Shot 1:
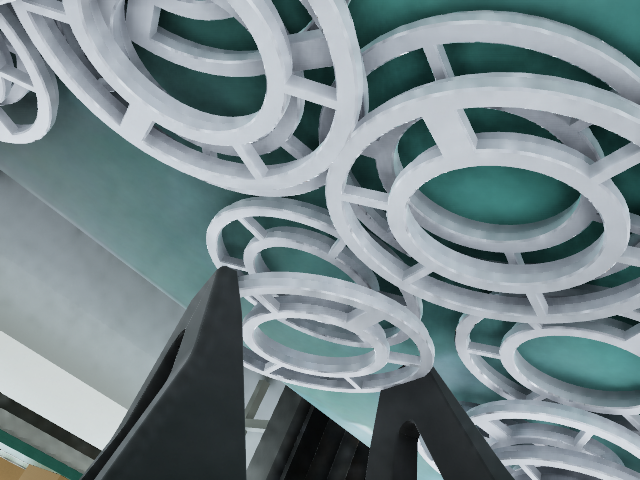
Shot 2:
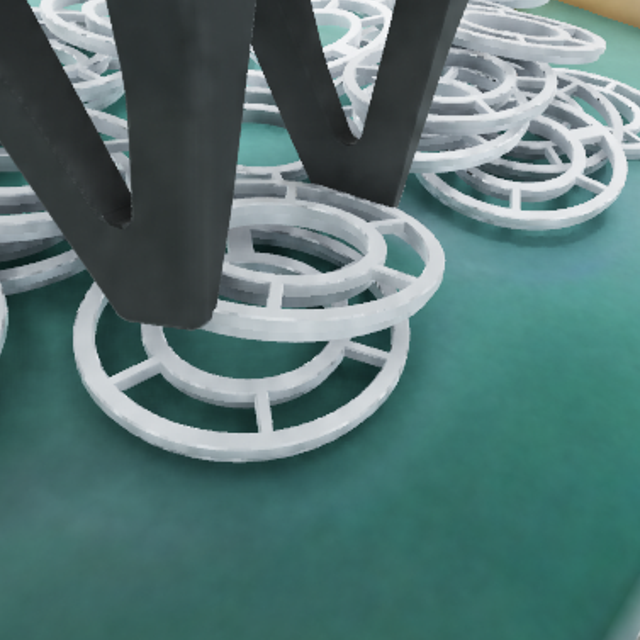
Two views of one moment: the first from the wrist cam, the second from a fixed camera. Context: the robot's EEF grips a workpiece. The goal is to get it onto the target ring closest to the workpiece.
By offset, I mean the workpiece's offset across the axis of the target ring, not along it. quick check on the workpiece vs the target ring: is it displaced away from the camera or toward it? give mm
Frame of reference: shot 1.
away from the camera, 3.2 mm
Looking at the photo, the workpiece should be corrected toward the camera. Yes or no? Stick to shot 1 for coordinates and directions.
Yes
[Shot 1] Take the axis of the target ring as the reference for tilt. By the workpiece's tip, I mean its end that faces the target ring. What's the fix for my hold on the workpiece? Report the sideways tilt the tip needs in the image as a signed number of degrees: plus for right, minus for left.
12.1°
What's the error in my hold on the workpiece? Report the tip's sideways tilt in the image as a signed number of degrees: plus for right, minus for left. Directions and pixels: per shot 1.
-12.1°
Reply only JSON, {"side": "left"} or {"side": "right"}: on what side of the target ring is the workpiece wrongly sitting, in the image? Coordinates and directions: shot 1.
{"side": "right"}
